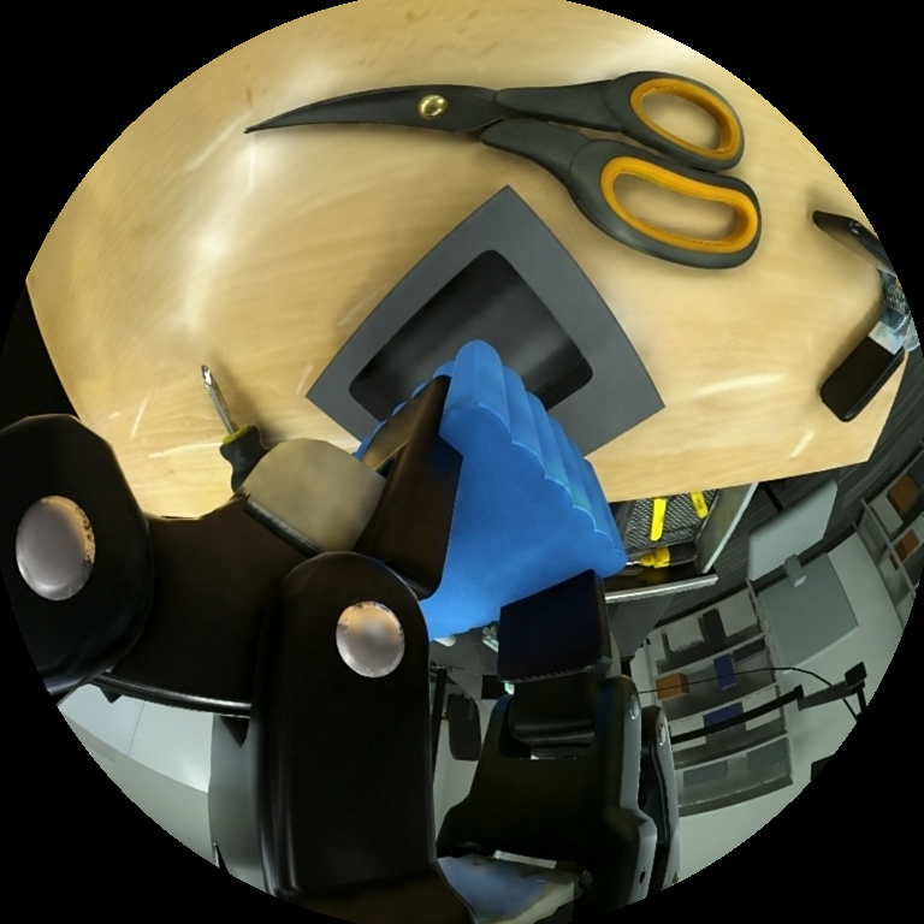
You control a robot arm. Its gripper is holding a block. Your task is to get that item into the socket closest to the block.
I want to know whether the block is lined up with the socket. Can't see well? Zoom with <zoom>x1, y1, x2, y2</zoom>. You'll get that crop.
<zoom>250, 40, 770, 560</zoom>
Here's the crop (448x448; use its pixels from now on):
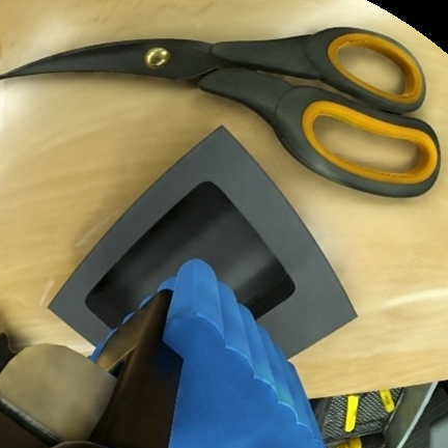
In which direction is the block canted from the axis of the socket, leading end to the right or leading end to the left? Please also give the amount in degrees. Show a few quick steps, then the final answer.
Leading end at (170, 381)
10 mm back along its center line: (167, 406)
If it were straight, that would be at (165, 406)
The difference has a component of 0.9 px to the right
At about 3.7 px/mm, that's 0.9 / 3.7 = 0.2 mm
Its back end leans asin(0.2 / 10) = 1° that way, so its leading end points to the left
Final answer: 1 deg left
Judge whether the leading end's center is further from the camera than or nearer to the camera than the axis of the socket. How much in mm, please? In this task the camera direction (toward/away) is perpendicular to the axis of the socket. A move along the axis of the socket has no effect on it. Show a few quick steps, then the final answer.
Leading end at (170, 381), socket at (184, 294)
Gap along the axis ≈ 30.3 mm
Pushed straight in, it lands at (180, 326)
Its miss has a component of 32.3 px further from the camera
Scale that way ≈ 2.36 px/mm
Offset = 32.3 / 2.36 = 13.7 mm
Final answer: 13.7 mm further
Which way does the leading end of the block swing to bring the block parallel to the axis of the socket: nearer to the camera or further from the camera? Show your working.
Leading end at (170, 381)
10 mm back along its center line: (167, 406)
If it were straight, that would be at (165, 406)
The difference has a component of 1.0 px nearer to the camera
At about 2.41 px/mm, that's 1.0 / 2.41 = 0.4 mm
Its back end leans asin(0.4 / 10) = 2° that way, so its leading end points further from the camera
Final answer: Nearer
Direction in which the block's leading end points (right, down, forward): [0.06, -0.61, 0.79]
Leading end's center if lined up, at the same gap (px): (174, 344)
